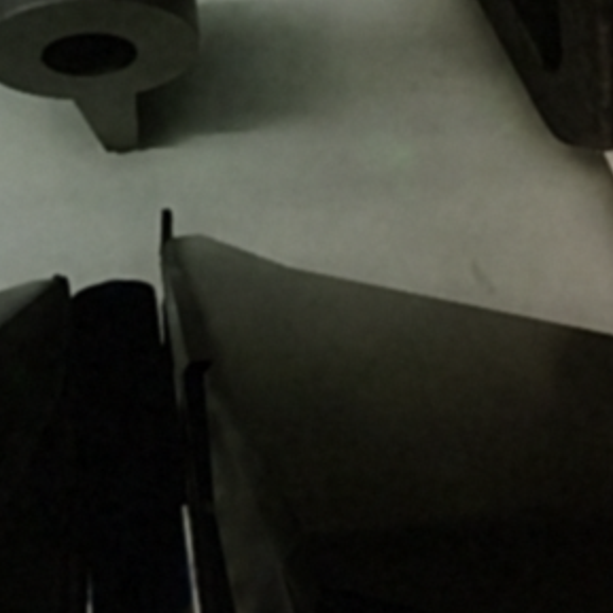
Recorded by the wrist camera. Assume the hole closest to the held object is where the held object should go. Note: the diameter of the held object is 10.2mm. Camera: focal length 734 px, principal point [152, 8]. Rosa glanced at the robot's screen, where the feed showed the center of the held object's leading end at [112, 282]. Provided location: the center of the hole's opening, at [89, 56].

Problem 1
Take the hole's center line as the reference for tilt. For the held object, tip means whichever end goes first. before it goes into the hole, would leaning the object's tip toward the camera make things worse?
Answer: no

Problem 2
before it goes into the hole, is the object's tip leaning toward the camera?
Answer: no

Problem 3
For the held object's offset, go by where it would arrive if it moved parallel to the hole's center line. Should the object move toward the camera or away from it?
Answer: toward

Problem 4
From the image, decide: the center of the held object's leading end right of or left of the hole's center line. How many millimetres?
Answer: Right, 1.6 mm

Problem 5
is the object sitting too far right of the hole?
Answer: yes

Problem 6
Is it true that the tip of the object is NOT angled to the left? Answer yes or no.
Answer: no

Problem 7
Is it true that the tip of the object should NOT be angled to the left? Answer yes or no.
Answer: yes
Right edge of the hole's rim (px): [137, 53]
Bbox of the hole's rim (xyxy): [41, 33, 137, 76]
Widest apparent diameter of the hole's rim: 96 px
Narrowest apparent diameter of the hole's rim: 43 px
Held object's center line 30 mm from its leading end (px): [142, 593]
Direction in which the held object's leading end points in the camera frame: [-0.13, -0.80, 0.58]
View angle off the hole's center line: 64 deg
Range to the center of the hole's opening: 10.1 cm
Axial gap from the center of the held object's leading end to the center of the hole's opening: 29.0 mm
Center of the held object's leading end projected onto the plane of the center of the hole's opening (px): [101, 68]
